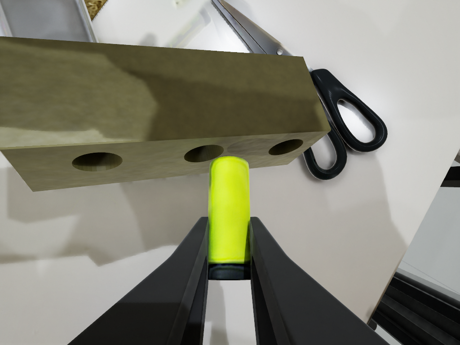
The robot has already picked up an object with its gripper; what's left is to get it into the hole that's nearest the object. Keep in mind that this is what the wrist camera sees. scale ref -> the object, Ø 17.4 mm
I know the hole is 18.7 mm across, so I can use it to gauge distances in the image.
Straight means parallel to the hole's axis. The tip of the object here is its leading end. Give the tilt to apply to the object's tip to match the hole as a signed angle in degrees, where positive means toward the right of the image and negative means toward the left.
-13°
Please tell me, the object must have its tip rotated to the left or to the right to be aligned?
To the left.
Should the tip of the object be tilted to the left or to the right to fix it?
The tip should be tilted to the left.
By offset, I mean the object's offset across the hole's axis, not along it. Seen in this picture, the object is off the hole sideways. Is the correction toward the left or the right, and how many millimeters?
Toward the left, 10.0 mm
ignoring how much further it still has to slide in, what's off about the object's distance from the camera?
it's too close
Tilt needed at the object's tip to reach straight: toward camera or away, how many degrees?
Toward, 3°
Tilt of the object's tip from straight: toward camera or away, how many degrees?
Away, 3°
